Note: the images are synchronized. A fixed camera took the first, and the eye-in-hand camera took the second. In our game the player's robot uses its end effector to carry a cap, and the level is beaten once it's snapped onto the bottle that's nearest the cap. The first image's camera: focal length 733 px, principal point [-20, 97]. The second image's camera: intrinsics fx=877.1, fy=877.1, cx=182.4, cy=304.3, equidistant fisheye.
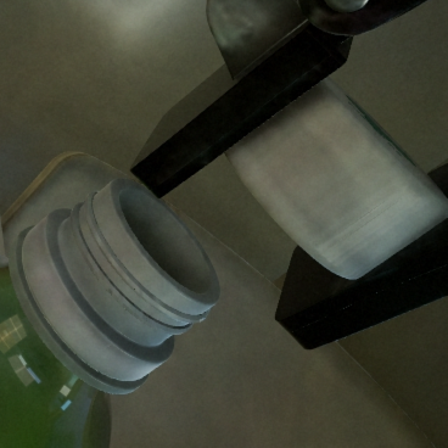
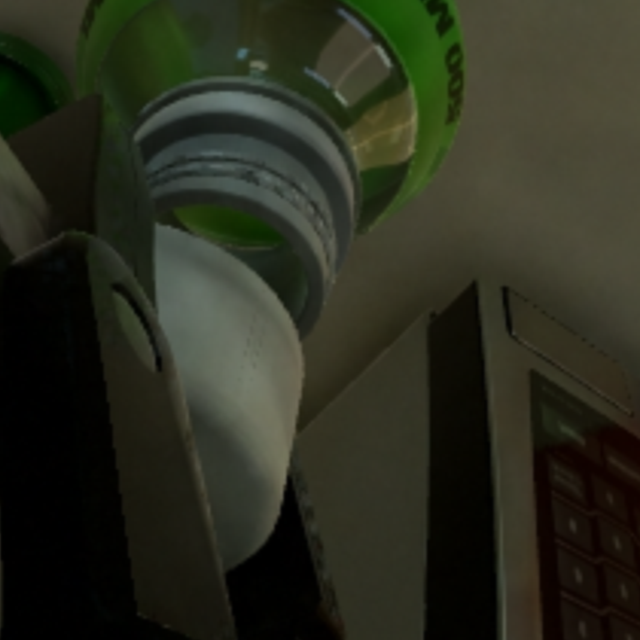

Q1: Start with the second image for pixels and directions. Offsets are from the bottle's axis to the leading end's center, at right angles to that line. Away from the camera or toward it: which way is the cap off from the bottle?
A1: toward

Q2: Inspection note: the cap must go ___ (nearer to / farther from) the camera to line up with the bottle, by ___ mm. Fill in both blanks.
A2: Farther from, 5 mm

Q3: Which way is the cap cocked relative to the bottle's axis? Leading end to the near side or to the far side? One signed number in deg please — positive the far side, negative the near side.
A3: 0
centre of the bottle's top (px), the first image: [166, 237]
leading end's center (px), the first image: [282, 200]
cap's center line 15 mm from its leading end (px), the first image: [364, 138]
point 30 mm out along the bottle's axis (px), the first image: [315, 119]
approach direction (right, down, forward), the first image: [-0.64, 0.66, 0.39]
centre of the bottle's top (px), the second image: [213, 285]
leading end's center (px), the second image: [145, 347]
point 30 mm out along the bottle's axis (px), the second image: [153, 493]
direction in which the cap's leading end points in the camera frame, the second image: [0.21, -0.63, 0.75]
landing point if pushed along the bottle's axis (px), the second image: [183, 239]
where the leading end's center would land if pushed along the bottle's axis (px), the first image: [196, 266]
